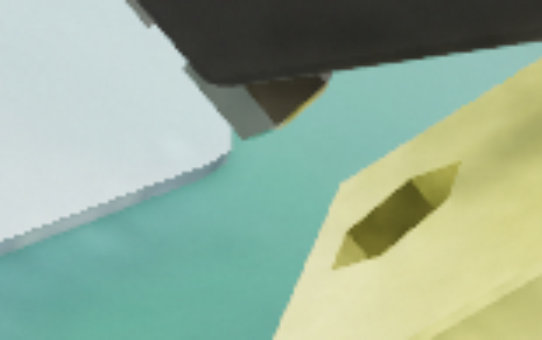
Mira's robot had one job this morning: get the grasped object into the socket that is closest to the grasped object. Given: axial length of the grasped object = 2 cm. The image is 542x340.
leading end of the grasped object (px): (295, 104)
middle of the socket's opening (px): (395, 215)
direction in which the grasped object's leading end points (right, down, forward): [0.61, 0.75, 0.25]
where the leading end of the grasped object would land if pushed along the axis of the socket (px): (383, 213)
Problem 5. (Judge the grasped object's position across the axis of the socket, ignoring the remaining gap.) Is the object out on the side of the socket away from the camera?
Yes
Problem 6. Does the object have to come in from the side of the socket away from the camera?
Yes
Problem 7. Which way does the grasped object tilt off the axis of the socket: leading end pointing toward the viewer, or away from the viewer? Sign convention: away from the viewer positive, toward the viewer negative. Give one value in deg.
0
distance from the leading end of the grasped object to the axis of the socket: 3 mm
